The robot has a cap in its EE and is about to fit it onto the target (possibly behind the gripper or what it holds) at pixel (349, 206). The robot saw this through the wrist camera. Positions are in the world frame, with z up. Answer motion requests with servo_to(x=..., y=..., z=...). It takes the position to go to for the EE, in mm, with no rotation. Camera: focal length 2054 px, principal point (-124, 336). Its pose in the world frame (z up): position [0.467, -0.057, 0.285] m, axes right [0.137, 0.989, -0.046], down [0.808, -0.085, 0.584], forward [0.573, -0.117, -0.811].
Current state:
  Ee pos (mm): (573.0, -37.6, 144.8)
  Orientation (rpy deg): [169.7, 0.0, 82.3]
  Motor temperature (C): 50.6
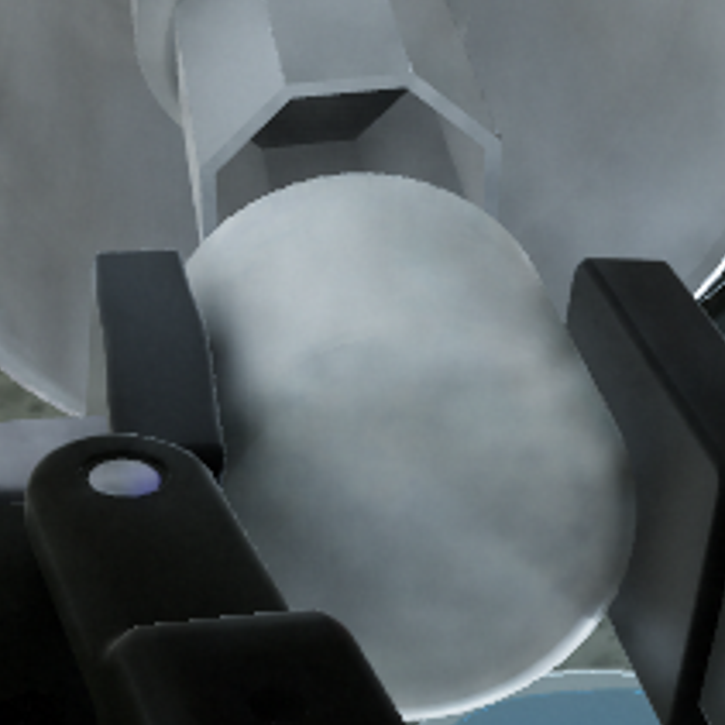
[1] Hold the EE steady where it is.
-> servo_to(x=573.0, y=-37.6, z=144.8)
